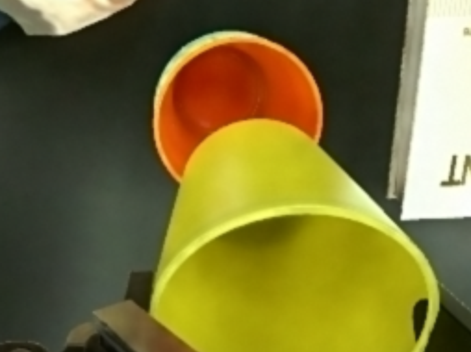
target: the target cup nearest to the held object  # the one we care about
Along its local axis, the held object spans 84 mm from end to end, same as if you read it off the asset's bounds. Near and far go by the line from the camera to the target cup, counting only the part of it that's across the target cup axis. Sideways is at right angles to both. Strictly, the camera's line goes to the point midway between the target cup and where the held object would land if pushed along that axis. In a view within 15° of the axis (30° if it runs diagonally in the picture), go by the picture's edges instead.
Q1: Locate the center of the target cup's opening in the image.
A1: (238, 124)
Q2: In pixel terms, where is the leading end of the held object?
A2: (252, 180)
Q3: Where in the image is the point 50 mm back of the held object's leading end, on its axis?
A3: (271, 254)
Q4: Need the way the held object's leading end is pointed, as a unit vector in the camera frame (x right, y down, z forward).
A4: [0.02, -0.50, 0.86]
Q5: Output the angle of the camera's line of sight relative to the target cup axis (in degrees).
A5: 15°
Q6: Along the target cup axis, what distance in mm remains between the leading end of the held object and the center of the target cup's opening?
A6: Hard to tell at this size: roughly 31 to 57 mm. A closer look would settle it.
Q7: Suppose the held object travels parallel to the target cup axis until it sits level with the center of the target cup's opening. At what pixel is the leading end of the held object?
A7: (239, 154)
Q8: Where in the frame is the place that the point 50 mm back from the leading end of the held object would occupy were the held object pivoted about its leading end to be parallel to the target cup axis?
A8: (278, 231)
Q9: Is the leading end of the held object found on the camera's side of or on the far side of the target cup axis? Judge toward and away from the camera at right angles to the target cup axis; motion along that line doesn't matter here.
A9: Far side
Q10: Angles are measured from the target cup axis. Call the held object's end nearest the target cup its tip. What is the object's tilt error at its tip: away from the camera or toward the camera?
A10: The tip is off by 8° toward the camera.
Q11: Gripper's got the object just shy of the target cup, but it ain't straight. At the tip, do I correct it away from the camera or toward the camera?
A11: Away
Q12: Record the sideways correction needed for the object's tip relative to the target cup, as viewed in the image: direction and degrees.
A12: Left, 7°
